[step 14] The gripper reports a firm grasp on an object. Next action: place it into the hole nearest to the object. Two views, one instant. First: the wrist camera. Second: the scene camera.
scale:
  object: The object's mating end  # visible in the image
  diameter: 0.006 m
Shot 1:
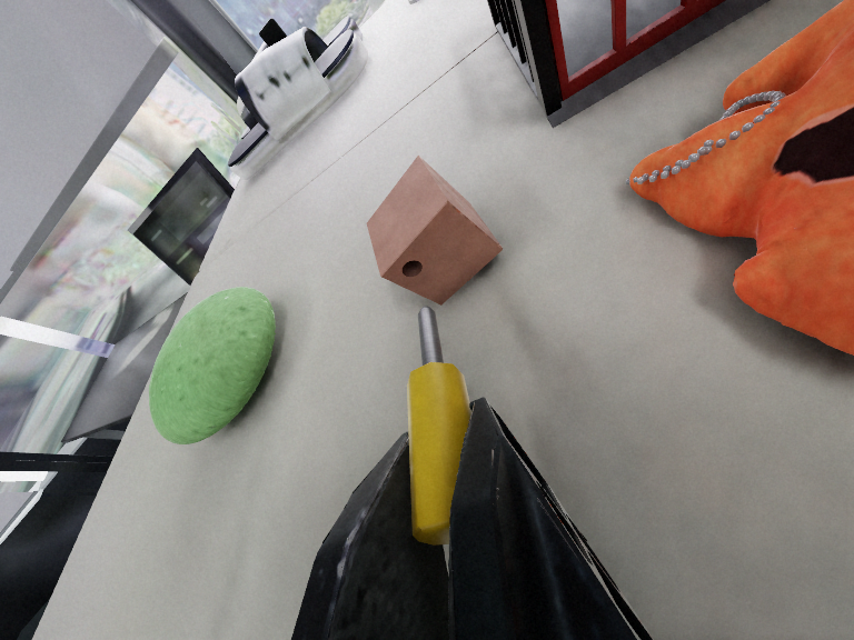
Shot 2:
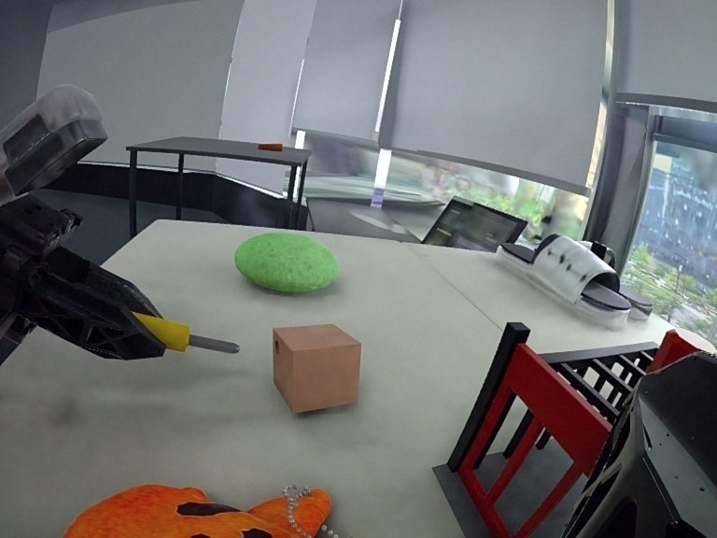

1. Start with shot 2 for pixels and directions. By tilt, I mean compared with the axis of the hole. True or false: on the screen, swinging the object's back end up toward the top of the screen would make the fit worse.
True
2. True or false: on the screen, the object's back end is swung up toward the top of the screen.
True
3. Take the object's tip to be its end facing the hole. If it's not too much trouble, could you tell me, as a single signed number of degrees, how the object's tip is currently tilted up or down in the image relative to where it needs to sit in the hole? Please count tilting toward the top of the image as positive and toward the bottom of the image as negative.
-14°
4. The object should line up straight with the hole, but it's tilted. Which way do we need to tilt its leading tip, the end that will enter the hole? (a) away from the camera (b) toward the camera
b
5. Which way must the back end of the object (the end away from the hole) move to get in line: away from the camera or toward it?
Away from the camera
